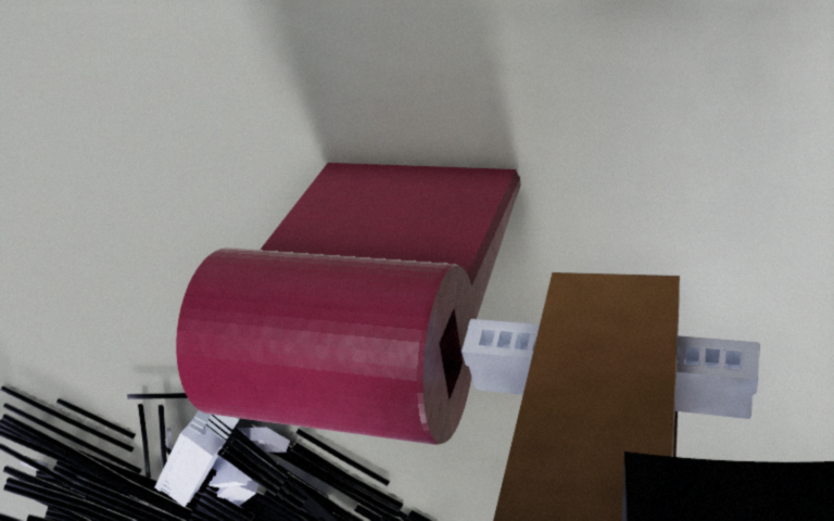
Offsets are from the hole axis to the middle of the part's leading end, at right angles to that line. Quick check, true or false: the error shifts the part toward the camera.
True
